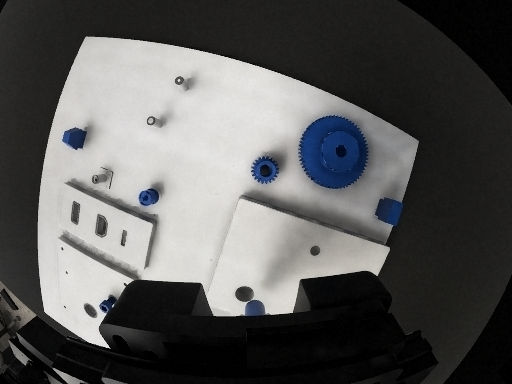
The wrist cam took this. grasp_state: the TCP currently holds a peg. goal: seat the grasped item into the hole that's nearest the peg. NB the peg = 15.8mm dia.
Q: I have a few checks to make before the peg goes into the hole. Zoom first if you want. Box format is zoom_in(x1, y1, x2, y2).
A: zoom_in(210, 230, 310, 330)
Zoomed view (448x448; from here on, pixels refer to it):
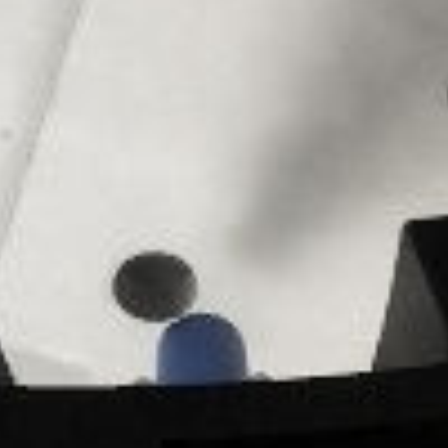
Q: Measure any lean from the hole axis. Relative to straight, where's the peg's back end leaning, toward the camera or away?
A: It's leaning toward the camera.
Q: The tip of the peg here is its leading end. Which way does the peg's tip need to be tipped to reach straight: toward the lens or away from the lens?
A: Toward the lens, by 13°.
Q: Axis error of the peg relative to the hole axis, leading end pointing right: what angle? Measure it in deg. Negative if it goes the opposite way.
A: +1
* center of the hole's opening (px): (155, 287)
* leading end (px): (201, 351)
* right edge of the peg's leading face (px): (245, 351)
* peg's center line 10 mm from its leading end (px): (202, 373)
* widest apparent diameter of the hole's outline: 85 px
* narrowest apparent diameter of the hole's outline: 69 px
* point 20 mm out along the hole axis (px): (153, 344)
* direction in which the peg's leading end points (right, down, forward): [-0.02, 0.12, 0.99]
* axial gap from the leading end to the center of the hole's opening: 22.2 mm
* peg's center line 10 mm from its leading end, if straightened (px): (202, 384)
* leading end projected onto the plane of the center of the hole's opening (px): (199, 288)
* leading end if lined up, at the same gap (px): (153, 351)
